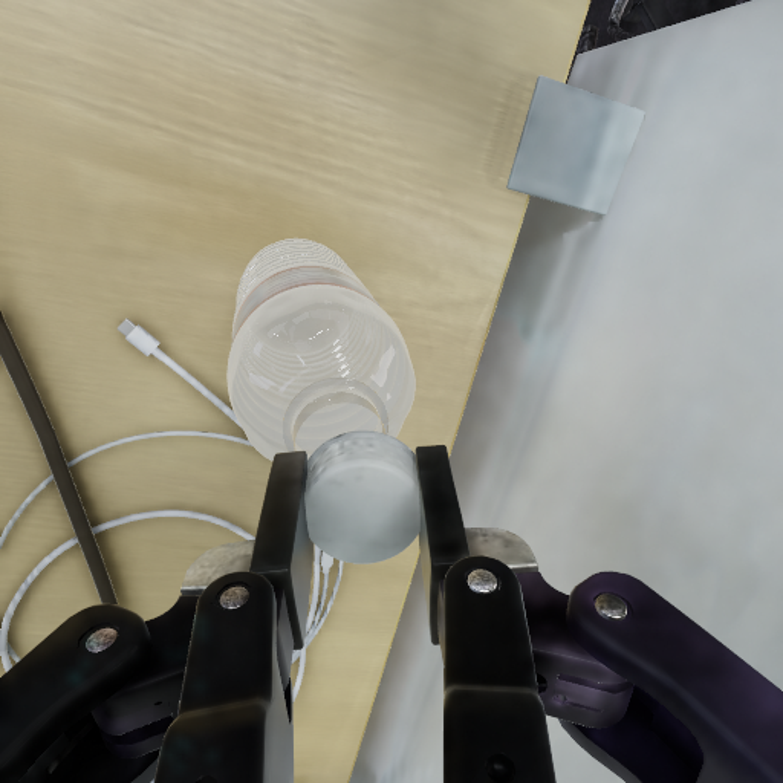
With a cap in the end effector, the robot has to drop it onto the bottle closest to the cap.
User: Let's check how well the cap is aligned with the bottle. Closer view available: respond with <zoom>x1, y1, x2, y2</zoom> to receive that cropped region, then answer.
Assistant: <zoom>260, 320, 490, 550</zoom>
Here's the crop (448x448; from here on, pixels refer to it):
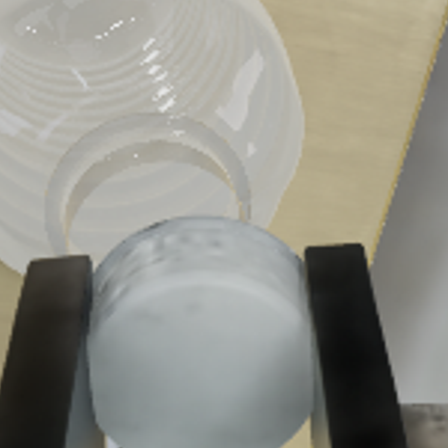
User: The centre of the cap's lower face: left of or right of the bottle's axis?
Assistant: Right
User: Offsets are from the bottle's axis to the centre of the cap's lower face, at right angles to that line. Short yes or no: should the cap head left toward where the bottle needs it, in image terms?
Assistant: Yes
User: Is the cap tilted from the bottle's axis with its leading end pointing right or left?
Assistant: Right
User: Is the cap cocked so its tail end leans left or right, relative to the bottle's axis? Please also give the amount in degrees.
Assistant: 9 degrees left
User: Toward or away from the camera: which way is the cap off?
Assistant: Toward the camera
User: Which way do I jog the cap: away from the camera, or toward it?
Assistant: away
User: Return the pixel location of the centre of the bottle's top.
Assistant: (152, 221)
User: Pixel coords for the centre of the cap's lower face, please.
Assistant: (201, 322)
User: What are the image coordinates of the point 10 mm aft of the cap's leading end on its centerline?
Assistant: (202, 369)
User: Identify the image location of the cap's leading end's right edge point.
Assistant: (319, 294)
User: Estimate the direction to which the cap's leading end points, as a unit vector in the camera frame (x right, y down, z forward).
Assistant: [-0.05, -0.38, 0.92]
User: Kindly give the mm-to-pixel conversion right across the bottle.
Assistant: 7.0
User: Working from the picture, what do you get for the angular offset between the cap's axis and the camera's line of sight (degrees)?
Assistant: 31
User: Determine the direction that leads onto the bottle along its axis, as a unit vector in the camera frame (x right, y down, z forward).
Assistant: [-0.21, -0.37, 0.90]
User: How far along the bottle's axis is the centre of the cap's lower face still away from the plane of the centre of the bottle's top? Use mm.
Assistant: 31.7 mm
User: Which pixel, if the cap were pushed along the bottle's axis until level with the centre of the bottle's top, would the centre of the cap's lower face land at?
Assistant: (165, 209)
